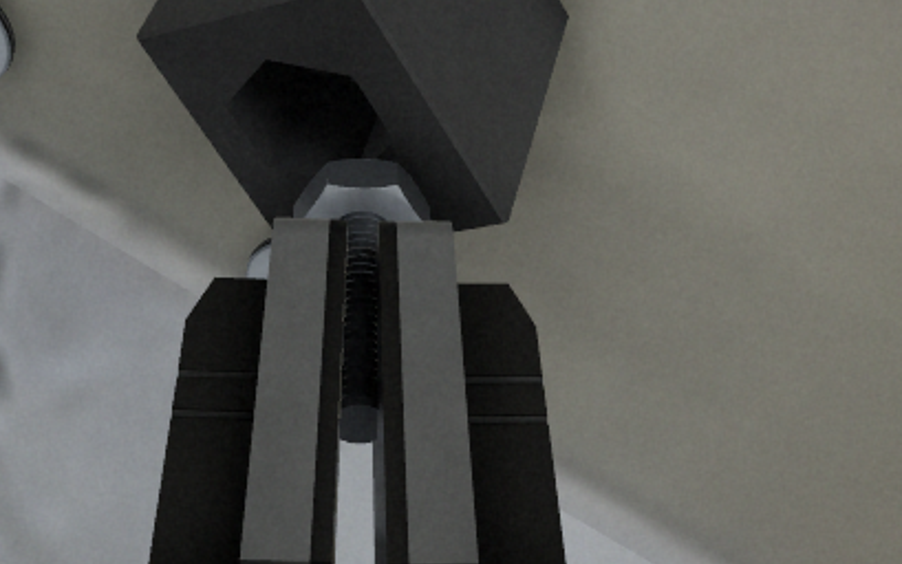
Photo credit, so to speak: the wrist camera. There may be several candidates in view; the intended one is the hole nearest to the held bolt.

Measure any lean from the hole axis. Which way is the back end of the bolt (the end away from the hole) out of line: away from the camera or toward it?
Toward it

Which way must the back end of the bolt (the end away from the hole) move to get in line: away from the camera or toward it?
Away from the camera

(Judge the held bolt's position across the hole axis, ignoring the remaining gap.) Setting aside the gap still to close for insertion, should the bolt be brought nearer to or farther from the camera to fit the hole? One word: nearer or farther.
nearer

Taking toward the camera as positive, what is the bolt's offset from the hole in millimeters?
-4 mm

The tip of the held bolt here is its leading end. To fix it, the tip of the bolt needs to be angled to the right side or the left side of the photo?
It needs to be angled to the right side.

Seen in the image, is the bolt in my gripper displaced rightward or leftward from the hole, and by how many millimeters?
Rightward, 8 mm
